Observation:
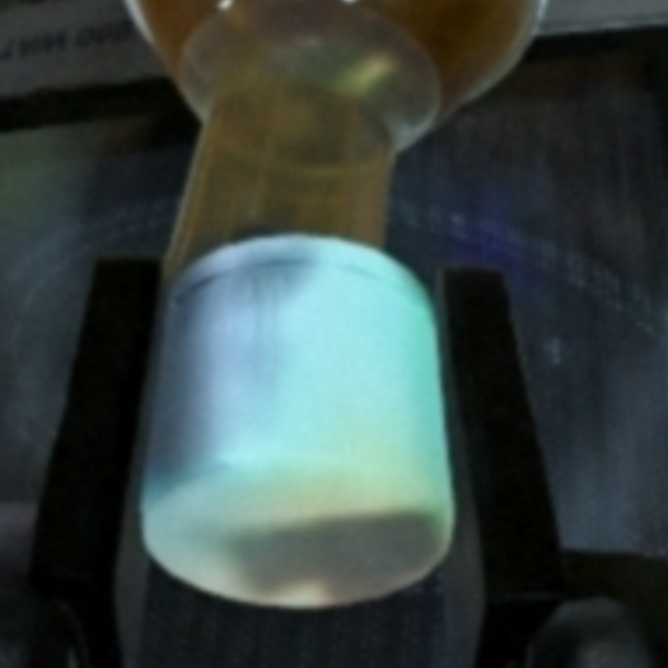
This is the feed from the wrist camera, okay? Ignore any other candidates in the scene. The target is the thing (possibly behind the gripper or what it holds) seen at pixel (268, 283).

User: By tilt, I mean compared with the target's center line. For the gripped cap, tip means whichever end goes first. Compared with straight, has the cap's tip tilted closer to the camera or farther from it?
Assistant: Farther from the camera.
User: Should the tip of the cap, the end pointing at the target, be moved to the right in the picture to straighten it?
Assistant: Yes
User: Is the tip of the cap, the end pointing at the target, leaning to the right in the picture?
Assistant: No
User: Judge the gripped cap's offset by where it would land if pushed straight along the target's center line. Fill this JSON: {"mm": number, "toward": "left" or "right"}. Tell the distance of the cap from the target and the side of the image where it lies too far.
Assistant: {"mm": 4, "toward": "right"}
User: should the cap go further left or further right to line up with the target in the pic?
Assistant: further left
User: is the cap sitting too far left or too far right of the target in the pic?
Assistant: too far right
